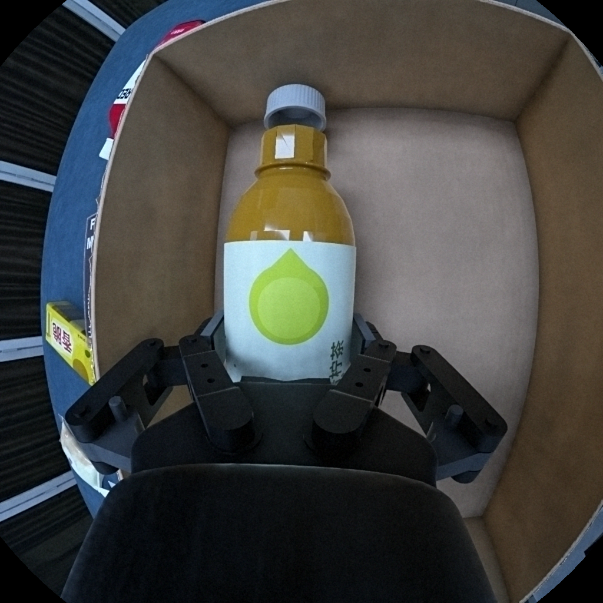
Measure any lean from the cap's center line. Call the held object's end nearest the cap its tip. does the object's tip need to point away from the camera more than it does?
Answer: yes

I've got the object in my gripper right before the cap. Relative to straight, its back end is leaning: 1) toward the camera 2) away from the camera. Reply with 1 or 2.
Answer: 2

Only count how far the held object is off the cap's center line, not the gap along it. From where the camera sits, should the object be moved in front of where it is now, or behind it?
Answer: behind
